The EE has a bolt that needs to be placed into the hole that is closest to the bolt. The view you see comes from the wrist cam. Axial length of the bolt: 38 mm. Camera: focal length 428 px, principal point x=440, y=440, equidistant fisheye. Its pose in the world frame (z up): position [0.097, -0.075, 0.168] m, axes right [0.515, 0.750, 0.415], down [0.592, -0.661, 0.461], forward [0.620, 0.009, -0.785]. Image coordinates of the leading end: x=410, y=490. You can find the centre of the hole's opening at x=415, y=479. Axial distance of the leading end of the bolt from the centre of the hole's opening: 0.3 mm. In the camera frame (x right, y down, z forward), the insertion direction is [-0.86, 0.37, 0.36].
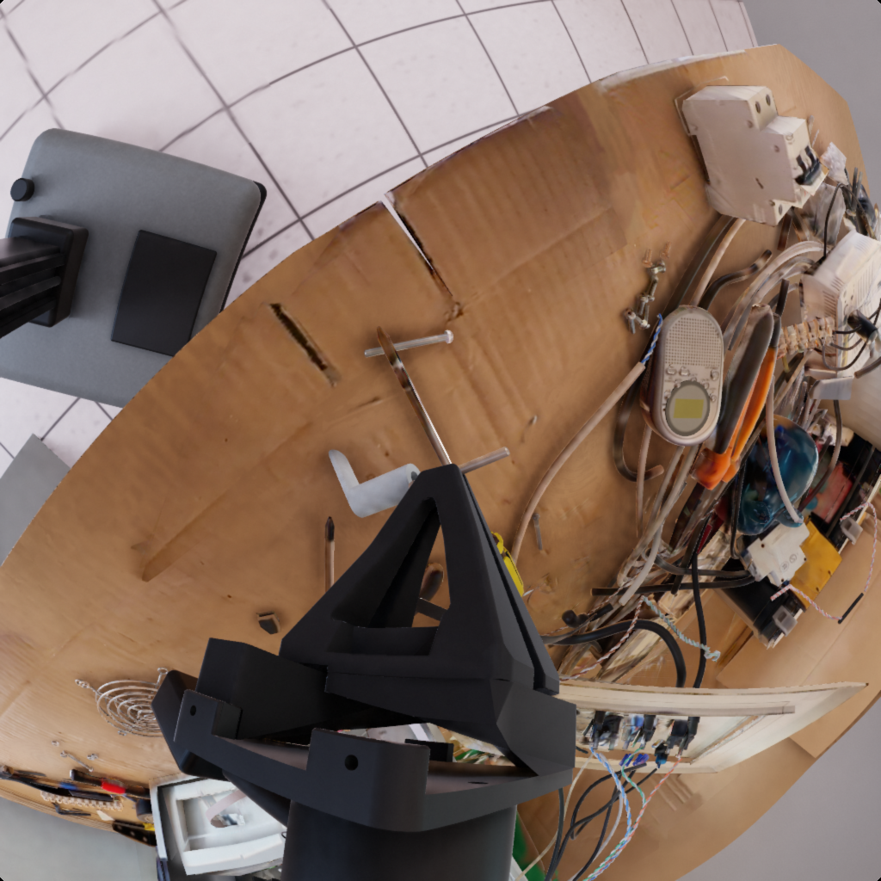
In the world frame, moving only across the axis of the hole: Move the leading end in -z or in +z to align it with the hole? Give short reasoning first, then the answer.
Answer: Move down in the image ≈ -3.0 mm, along [0.69, -0.33, 0.64]
Move away from the camera ≈ 7.7 mm, along [0.72, 0.32, -0.62]
z: -3.0 × 0.64 + 7.7 × -0.62 = -6.7 mm
Answer: -z
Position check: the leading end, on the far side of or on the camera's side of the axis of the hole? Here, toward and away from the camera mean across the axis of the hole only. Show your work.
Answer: Leading end at x=410, y=490, hole at x=415, y=479
Gap along the axis ≈ 0.3 mm
Pushed straight in, it lands at x=410, y=490
Its miss has a component of 9.4 px towards the camera
Scale that way ≈ 1.22 px/mm
Offset = 9.4 / 1.22 = 7.7 mm
Answer: Camera's side
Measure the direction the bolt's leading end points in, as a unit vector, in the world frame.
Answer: [-0.04, -0.91, -0.42]
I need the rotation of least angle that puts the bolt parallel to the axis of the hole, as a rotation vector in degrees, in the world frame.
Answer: [3, -1, 2]
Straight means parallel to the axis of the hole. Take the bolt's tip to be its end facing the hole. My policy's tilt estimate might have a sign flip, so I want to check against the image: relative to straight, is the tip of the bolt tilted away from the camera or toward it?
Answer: The tip is tilted toward the camera.
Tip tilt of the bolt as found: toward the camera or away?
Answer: As found, the tip is tilted 4° toward the camera.
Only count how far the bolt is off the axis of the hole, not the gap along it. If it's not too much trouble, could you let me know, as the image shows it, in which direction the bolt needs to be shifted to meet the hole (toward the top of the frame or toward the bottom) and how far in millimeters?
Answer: Toward the top of the frame, 3.0 mm
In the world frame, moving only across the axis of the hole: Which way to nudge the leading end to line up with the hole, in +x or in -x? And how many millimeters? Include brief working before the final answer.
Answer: Move down in the image ≈ -3.0 mm, along [0.69, -0.33, 0.64]
Move away from the camera ≈ 7.7 mm, along [0.72, 0.32, -0.62]
x: -3.0 × 0.69 + 7.7 × 0.72 = 3.5 mm
Answer: +x, 3.5 mm
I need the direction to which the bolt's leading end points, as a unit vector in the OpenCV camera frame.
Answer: [-0.87, 0.39, 0.30]
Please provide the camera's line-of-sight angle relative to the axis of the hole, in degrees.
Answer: 64°
